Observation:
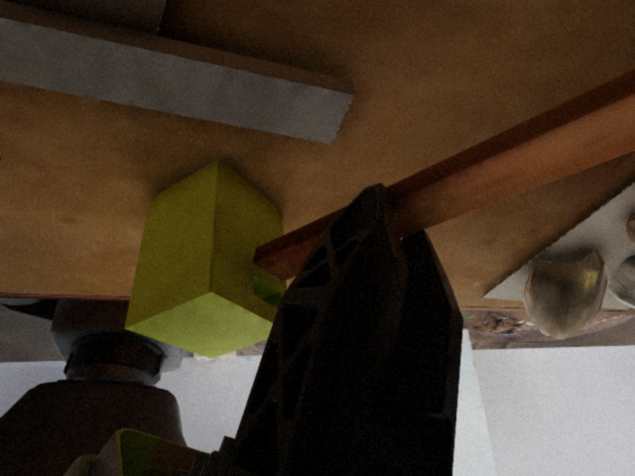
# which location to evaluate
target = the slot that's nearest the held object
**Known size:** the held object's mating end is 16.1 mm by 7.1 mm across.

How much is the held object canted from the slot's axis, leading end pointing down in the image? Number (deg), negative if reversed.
-1
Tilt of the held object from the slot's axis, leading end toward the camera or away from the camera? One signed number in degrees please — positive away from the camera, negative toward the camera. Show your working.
If it were straight, the held object would be seen about 60° from end-on
It's seen about 45° from end-on
Its tail end leans 60 - 45 = 15° toward the camera, so its leading end points away from the camera
So: 15
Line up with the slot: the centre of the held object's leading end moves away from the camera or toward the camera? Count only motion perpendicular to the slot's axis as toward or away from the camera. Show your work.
Leading end at [270, 264], slot at [267, 293]
Gap along the axis ≈ 5.0 mm
Pushed straight in, it lands at [259, 269]
Its miss has a component of 1.7 px away from the camera
Scale that way ≈ 1.41 px/mm
Offset = 1.7 / 1.41 = 1.2 mm
So: Toward
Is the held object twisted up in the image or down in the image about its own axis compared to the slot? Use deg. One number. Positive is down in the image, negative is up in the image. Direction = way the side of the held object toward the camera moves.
-7
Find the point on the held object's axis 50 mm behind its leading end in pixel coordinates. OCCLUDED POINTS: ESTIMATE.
[379, 218]
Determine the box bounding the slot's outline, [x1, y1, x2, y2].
[253, 275, 281, 310]
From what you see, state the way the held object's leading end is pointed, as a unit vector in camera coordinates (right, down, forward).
[-0.73, 0.32, 0.60]
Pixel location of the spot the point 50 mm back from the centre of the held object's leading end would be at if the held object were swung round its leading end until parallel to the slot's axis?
[391, 212]
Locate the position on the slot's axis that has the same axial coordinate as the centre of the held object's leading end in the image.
[278, 288]
